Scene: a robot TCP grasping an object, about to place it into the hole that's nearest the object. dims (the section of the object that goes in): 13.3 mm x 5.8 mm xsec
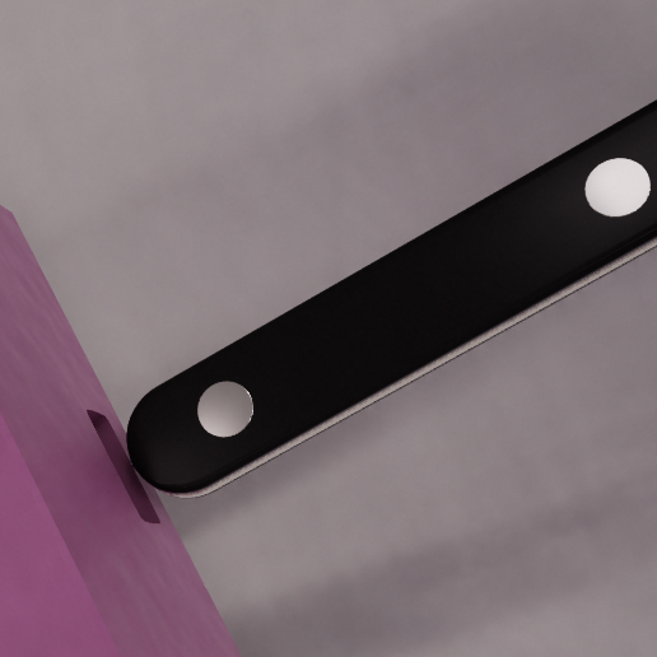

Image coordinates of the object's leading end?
(136, 467)

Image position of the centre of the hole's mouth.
(123, 466)

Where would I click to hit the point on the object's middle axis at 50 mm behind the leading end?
(539, 241)

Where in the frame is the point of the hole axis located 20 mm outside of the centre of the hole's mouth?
(275, 376)

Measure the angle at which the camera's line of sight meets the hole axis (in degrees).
76°

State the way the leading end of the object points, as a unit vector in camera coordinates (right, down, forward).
[-0.85, 0.48, 0.23]

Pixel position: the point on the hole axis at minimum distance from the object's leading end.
(129, 463)

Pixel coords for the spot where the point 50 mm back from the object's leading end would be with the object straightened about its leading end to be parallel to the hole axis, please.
(536, 228)

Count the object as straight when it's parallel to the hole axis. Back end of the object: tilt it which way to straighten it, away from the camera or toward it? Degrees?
Toward the camera, 3°

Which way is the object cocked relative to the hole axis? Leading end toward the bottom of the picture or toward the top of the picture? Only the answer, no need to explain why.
up

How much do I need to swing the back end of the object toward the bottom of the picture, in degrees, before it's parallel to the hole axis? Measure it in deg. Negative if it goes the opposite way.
-2

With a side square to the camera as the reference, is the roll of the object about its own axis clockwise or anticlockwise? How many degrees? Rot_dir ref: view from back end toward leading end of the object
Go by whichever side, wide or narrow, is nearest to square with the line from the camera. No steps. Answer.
clockwise, 16°

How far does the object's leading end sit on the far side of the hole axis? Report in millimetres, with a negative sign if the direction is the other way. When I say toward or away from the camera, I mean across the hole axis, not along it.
2

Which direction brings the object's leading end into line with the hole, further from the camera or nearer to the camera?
nearer
